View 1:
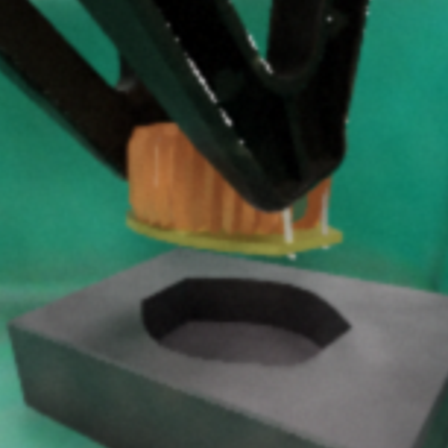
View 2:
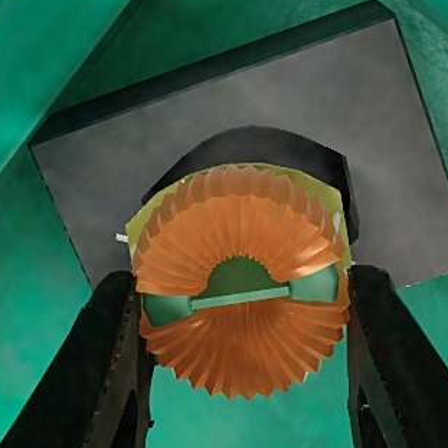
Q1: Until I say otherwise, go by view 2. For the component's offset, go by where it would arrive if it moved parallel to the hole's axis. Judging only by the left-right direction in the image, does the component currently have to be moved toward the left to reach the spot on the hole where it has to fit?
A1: No
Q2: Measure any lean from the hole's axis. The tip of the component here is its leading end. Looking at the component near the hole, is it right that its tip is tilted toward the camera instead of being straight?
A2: No
